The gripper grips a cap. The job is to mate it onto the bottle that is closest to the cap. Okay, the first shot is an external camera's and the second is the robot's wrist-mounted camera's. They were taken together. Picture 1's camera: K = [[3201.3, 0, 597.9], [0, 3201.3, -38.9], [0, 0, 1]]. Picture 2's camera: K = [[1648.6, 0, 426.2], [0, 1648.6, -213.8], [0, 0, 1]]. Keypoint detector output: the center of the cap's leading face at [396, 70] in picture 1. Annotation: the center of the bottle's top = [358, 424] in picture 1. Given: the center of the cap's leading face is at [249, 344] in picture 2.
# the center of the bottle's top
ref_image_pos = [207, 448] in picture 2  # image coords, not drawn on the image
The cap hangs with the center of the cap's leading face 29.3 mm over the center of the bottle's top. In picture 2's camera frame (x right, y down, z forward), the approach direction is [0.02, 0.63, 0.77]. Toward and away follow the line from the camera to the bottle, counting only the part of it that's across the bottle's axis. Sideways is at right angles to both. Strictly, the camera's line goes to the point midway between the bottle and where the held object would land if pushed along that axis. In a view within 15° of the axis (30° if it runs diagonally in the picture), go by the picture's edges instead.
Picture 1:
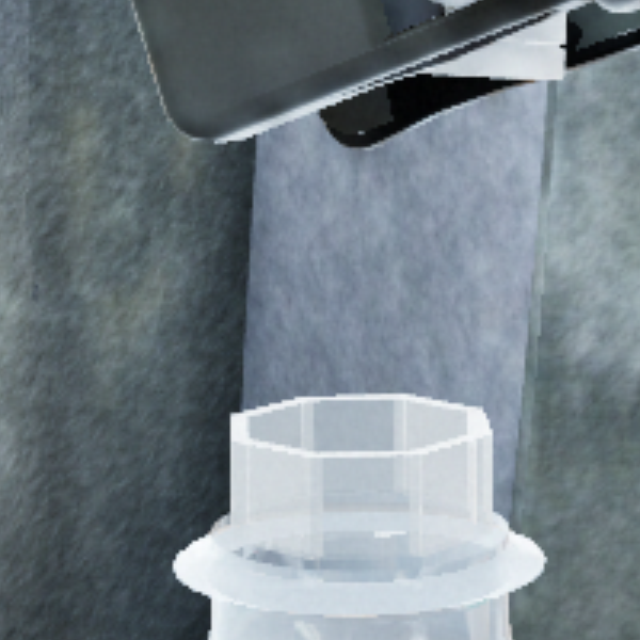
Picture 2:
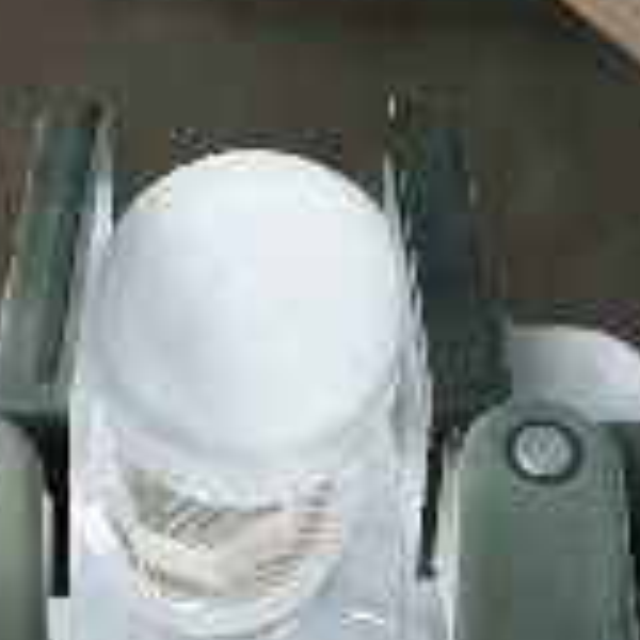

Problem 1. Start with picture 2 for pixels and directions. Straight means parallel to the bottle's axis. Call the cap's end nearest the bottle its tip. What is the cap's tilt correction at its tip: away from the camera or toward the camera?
The tip needs 3° toward the camera.
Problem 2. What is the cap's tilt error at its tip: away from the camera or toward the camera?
The tip is off by 3° away from the camera.
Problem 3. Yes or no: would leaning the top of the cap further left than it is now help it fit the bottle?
yes
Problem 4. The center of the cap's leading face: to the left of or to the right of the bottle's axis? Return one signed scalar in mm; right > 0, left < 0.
7.0
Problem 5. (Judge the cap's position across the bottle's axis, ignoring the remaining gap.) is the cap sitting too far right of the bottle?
yes
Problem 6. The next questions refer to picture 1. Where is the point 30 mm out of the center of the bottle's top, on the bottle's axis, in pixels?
[358, 72]
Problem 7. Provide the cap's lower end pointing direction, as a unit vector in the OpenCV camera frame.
[-0.06, 1.00, -0.03]
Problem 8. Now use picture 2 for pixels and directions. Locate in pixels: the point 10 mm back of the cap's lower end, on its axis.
[252, 303]
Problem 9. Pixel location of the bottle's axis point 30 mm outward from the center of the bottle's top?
[167, 342]
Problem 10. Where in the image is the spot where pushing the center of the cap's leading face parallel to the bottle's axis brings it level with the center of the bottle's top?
[277, 447]
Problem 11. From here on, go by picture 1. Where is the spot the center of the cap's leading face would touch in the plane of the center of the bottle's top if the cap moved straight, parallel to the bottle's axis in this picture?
[396, 405]
